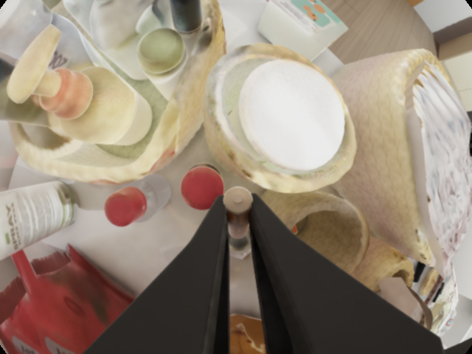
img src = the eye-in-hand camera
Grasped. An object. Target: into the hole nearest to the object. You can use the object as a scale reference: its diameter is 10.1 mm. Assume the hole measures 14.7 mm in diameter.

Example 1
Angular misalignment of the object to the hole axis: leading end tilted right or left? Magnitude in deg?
0°
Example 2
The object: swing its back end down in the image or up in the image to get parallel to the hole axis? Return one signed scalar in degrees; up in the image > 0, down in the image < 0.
2
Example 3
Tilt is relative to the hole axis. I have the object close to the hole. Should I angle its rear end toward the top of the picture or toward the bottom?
Top
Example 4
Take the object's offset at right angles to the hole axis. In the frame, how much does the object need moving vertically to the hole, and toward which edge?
3.2 mm, toward the top edge
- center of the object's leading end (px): (238, 230)
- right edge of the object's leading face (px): (247, 230)
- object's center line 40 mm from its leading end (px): (237, 203)
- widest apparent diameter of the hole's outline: 21 px
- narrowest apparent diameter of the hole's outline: 20 px
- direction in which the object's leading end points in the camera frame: [0.01, 0.49, 0.87]
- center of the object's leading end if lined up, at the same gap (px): (238, 224)
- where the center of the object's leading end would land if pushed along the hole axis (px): (238, 242)
